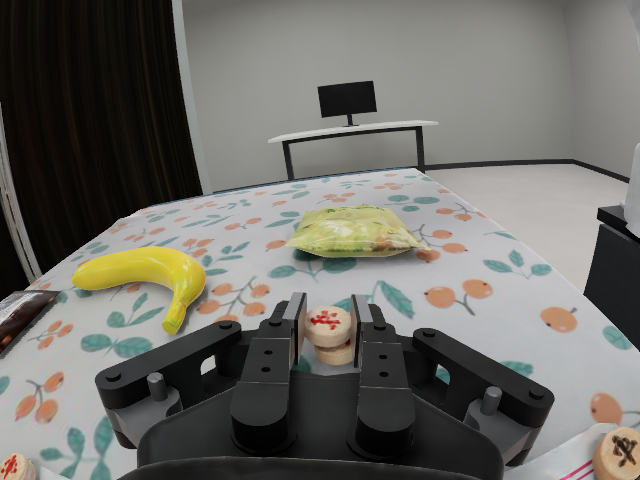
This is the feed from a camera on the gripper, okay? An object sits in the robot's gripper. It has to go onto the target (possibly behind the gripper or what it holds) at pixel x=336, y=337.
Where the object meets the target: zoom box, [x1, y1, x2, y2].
[250, 240, 380, 370]
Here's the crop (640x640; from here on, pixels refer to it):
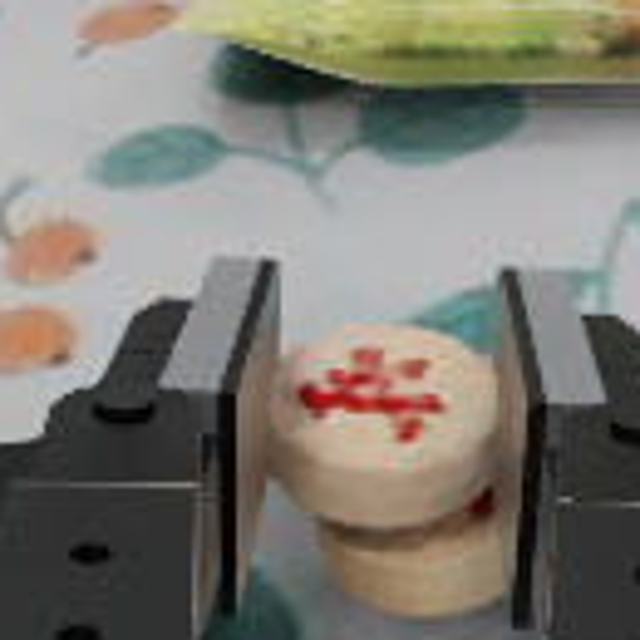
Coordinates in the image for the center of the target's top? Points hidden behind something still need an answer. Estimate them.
(426, 480)
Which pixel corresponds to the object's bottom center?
(381, 457)
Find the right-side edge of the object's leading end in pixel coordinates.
(497, 452)
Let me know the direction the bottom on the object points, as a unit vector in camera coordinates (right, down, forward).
[-0.01, 0.92, 0.39]
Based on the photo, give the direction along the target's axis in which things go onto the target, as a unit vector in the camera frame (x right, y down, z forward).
[0.14, 0.91, 0.38]
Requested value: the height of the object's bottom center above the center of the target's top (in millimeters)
4.1 mm
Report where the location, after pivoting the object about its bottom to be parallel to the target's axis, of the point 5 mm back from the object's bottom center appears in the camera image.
(375, 420)
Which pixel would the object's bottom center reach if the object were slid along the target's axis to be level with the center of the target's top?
(386, 485)
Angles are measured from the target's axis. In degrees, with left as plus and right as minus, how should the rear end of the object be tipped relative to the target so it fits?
+8.5°
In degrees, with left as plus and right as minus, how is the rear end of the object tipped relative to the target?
-8.5°
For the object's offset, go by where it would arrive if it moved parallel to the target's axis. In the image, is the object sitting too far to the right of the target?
No
